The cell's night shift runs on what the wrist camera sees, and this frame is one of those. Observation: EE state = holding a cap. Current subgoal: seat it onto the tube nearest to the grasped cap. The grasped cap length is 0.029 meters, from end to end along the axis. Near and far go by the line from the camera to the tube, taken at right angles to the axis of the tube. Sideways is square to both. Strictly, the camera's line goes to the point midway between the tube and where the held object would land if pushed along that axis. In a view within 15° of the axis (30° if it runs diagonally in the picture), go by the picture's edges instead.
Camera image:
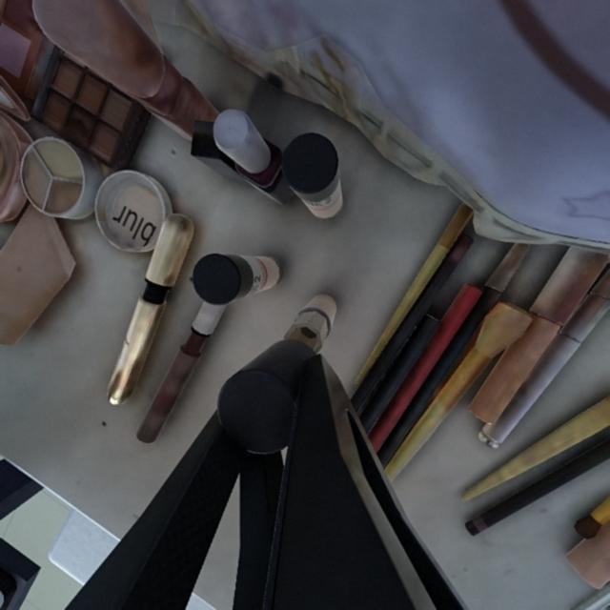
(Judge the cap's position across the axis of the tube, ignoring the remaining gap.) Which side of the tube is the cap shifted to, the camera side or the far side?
The far side, 3 mm.
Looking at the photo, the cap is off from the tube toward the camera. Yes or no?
No
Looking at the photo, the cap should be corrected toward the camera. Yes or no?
Yes
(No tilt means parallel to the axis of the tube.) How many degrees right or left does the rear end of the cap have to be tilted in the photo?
4° right.
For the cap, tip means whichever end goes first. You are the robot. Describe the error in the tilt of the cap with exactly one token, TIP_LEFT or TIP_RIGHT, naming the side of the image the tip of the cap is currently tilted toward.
TIP_RIGHT
